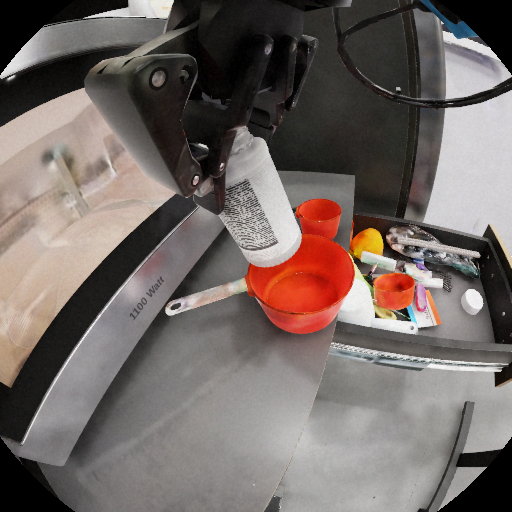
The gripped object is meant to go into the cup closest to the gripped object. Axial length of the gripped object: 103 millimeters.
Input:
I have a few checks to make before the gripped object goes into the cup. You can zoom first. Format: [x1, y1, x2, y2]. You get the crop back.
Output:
[150, 70, 460, 380]
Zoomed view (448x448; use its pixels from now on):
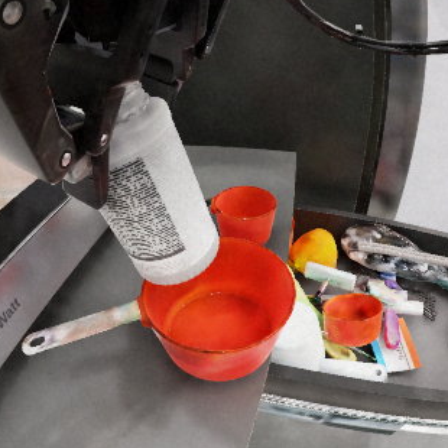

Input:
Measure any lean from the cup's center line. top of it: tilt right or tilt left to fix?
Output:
right

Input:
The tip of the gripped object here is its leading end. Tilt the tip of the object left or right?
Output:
Left

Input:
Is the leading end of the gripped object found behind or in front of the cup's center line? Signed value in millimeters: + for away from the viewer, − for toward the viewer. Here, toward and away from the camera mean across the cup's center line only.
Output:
17.7

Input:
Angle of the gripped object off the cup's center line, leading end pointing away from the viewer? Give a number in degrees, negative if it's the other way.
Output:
4

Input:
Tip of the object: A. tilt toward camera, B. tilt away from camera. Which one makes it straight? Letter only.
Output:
A

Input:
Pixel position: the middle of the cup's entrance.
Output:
(217, 285)

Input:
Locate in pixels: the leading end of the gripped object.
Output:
(178, 253)

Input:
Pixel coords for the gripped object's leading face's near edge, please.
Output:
(180, 285)

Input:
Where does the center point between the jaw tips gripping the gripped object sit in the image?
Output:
(119, 166)

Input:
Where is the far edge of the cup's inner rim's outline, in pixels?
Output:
(209, 239)

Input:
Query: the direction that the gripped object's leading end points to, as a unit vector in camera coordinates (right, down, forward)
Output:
[0.39, 0.63, 0.67]

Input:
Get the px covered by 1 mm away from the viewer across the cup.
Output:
1.2

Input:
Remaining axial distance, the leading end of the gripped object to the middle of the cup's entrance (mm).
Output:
13.4 mm

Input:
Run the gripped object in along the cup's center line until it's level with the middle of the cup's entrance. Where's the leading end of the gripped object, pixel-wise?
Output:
(180, 269)

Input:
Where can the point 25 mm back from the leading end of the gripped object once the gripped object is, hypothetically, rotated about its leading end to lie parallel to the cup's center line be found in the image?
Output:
(173, 219)
